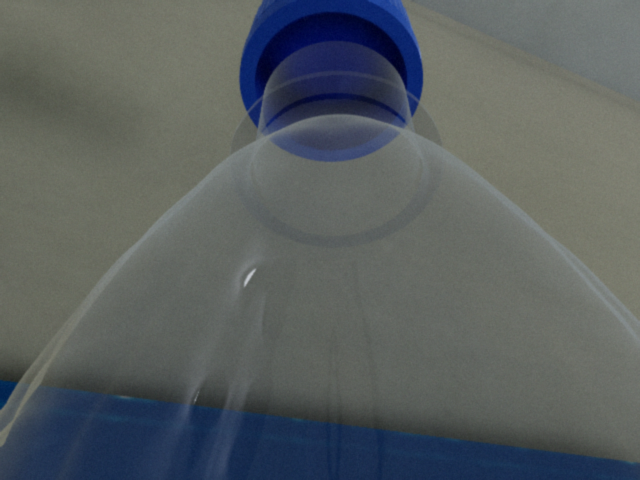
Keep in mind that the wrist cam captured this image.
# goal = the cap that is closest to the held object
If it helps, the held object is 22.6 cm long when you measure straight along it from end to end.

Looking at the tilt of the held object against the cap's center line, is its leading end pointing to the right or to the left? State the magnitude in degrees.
0.8° left
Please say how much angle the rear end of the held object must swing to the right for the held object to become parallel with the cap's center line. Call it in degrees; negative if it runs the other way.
-0.8
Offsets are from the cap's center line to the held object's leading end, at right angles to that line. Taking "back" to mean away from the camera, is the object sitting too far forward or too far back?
too far back
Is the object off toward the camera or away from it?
away
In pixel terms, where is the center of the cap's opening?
(330,88)
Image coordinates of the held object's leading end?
(334,111)
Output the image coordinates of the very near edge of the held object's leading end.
(335,40)
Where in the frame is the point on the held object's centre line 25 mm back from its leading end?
(337,206)
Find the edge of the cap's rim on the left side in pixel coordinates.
(254,88)
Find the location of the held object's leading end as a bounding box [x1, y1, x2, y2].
[262, 41, 407, 168]
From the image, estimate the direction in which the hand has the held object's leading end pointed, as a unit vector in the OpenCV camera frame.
[0.00, -0.71, 0.71]
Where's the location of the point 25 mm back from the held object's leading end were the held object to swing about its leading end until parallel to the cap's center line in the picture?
(335,208)
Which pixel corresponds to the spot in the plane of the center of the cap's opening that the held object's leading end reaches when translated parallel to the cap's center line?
(334,105)
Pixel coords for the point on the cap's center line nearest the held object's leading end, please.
(330,93)
